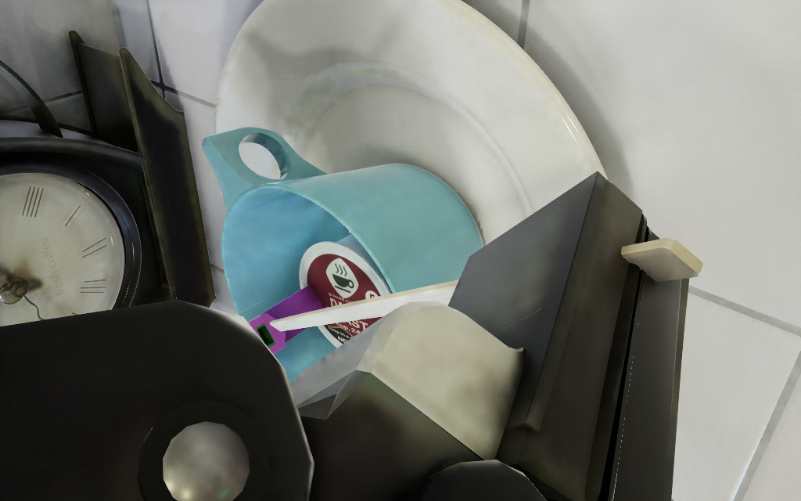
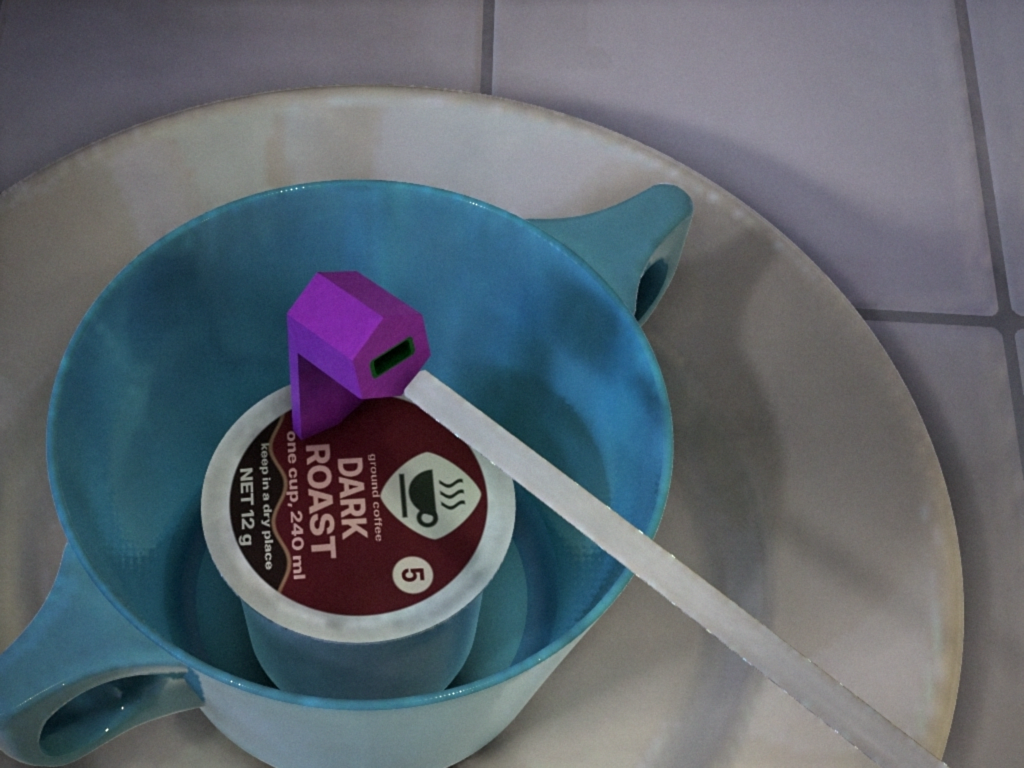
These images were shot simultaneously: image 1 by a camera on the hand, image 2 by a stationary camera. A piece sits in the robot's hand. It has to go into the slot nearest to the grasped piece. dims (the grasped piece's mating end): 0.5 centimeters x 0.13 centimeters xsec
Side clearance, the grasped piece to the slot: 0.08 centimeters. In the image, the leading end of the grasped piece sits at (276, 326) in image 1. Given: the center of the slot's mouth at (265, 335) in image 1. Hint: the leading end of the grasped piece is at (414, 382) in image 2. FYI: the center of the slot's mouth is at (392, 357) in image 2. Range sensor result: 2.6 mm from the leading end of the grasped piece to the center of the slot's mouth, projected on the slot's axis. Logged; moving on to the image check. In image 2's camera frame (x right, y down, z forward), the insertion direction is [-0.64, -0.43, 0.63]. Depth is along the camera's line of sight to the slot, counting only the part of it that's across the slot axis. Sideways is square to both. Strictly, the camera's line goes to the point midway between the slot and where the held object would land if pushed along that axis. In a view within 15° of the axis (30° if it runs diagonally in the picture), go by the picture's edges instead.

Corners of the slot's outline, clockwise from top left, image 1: (257, 329), (264, 325), (274, 342), (266, 346)
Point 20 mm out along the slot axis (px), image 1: (276, 333)
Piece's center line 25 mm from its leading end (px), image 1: (293, 323)
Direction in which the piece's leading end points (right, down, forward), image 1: [-0.38, 0.14, 0.92]
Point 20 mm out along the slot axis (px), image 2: (479, 418)
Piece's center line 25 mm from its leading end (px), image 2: (521, 465)
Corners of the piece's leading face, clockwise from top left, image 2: (422, 367), (426, 371), (405, 396), (401, 393)
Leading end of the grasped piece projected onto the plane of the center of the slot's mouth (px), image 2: (403, 374)
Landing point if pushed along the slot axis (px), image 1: (274, 326)
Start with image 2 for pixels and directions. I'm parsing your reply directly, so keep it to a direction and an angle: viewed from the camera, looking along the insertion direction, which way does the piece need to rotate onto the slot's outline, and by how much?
clockwise 27°
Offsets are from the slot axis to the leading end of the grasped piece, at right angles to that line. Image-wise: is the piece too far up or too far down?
Too far down
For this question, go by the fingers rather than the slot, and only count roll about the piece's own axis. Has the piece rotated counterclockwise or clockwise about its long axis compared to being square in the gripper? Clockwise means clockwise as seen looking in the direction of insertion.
Counterclockwise
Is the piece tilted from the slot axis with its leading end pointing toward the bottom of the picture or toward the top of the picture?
Up
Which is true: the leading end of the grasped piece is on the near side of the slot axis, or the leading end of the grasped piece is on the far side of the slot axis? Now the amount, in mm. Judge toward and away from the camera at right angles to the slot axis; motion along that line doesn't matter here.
4.1 mm to the far side
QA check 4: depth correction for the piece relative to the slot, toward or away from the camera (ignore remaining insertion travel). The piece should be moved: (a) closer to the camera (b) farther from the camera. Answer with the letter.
a
